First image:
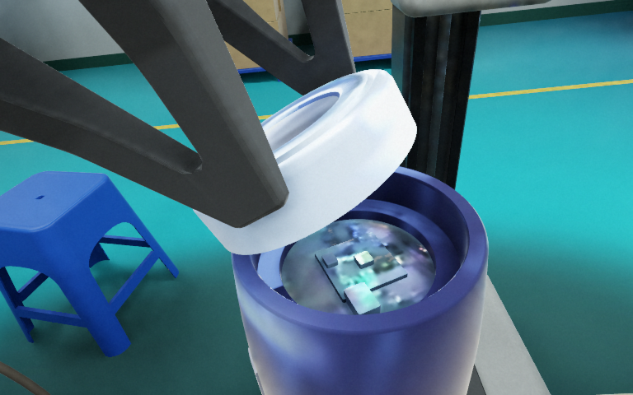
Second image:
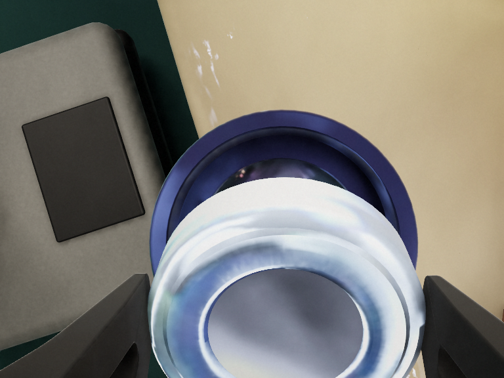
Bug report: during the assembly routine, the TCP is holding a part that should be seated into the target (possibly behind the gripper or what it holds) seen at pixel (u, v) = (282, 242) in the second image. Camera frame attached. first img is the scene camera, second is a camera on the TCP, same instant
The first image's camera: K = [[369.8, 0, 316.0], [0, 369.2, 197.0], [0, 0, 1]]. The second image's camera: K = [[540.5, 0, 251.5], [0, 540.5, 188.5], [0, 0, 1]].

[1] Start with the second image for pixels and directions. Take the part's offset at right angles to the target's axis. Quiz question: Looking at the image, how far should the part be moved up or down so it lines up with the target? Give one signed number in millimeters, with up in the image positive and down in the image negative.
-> +10.8 mm

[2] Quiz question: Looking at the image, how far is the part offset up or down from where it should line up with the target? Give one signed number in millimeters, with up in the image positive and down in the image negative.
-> -10.8 mm

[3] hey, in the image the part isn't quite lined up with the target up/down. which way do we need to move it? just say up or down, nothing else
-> up

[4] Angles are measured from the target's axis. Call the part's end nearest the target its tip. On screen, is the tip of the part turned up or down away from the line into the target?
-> up
